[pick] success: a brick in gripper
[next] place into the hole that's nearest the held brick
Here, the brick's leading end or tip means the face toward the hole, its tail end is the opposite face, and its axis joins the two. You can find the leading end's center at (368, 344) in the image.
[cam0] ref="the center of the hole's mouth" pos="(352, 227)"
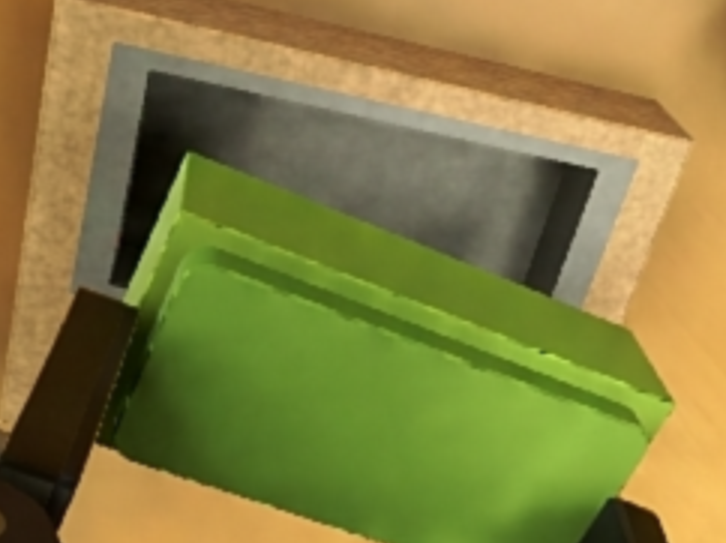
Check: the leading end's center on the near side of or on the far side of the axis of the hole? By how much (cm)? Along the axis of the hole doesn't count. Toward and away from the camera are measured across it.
Far side, 0.71 cm

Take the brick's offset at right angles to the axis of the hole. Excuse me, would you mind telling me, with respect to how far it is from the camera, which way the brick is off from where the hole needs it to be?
Too far from the camera

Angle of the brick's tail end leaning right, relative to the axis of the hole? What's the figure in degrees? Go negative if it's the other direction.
0

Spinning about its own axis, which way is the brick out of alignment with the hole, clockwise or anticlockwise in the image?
It's out clockwise.

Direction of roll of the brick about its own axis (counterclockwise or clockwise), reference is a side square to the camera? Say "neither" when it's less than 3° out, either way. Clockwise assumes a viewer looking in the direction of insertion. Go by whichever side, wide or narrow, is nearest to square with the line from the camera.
Clockwise
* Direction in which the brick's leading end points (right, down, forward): [-0.08, -0.46, 0.89]
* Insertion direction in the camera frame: [-0.07, -0.47, 0.88]
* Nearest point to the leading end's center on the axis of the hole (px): (363, 296)
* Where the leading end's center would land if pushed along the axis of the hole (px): (356, 271)
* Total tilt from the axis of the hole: 1°
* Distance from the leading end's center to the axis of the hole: 0.71 cm
